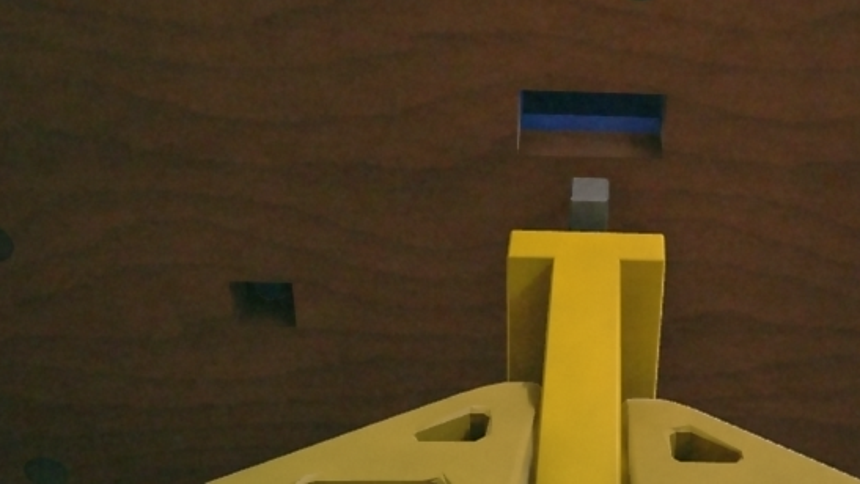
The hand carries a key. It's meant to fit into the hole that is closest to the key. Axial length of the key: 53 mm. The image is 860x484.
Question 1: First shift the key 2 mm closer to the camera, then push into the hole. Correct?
Yes. It's already straight, so go ahead.
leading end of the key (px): (587, 238)
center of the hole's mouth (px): (591, 124)
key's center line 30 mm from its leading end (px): (579, 455)
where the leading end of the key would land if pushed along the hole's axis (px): (589, 141)
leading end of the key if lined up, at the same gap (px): (589, 220)
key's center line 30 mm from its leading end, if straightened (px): (582, 456)
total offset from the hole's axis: 2 mm
